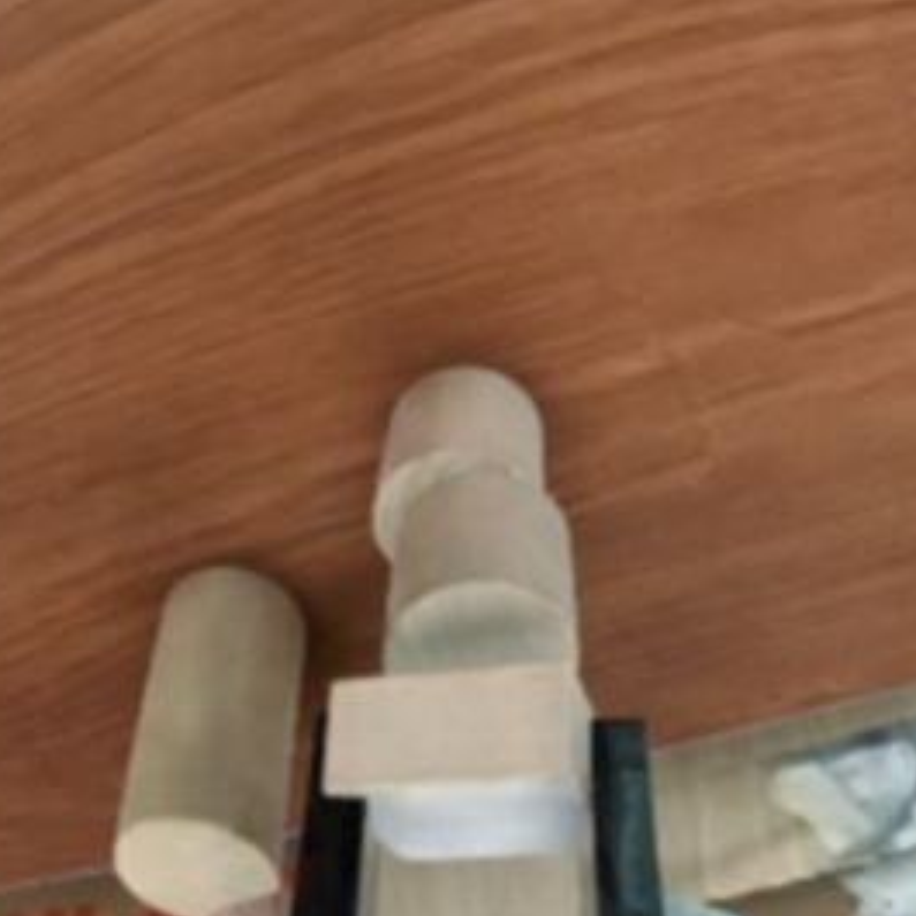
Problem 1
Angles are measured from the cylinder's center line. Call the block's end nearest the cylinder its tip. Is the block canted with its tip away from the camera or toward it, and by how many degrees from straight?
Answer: Tip toward the camera, 23°

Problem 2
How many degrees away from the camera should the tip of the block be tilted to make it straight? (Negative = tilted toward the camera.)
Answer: 23°

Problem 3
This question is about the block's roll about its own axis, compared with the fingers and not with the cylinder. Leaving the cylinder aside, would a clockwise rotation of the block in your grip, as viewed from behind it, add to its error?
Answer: No

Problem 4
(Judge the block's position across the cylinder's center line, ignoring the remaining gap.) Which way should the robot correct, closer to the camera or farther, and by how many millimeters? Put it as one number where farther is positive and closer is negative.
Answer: +6.9 mm

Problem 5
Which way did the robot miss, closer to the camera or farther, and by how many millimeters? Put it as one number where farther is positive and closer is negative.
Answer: -6.9 mm
